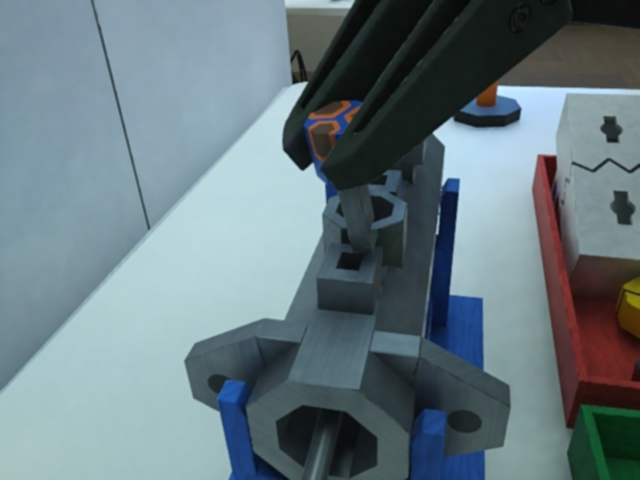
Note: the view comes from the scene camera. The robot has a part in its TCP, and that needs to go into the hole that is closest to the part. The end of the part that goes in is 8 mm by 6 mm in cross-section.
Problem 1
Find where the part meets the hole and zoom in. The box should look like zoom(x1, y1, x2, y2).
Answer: zoom(310, 160, 430, 280)
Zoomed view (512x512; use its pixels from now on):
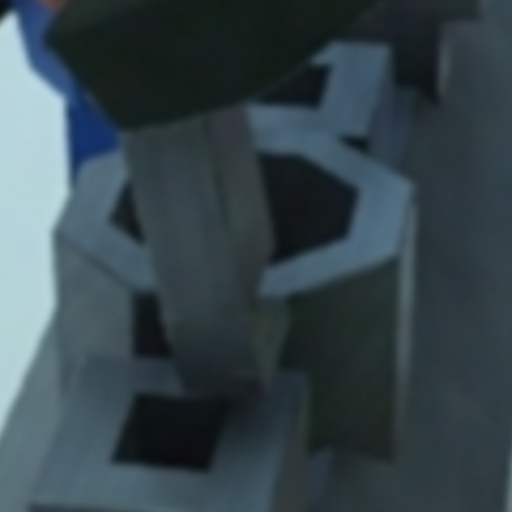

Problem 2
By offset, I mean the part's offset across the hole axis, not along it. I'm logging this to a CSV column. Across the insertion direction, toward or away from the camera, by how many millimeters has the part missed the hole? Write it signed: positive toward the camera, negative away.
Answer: -6.3

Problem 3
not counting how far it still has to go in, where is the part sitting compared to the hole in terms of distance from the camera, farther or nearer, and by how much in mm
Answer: farther, 6.3 mm

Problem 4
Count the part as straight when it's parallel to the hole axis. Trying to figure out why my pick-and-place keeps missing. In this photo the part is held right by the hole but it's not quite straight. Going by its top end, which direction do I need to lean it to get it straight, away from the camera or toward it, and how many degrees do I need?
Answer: Away from the camera, 8°

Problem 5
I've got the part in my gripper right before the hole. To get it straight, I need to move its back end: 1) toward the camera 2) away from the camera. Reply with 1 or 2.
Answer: 2

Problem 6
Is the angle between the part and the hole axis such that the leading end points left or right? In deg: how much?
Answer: Right, 9°

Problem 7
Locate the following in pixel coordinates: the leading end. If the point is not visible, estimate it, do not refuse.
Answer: (236, 358)

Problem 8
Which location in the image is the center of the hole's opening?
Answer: (171, 431)

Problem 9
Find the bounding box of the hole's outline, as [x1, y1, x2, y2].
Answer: [108, 391, 232, 474]

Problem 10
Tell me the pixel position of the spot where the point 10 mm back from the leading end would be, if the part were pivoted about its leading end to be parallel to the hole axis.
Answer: (235, 231)

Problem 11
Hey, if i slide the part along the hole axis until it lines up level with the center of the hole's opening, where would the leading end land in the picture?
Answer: (236, 379)

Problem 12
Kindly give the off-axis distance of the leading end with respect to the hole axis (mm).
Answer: 7.8 mm

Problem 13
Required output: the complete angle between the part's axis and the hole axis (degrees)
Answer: 12°
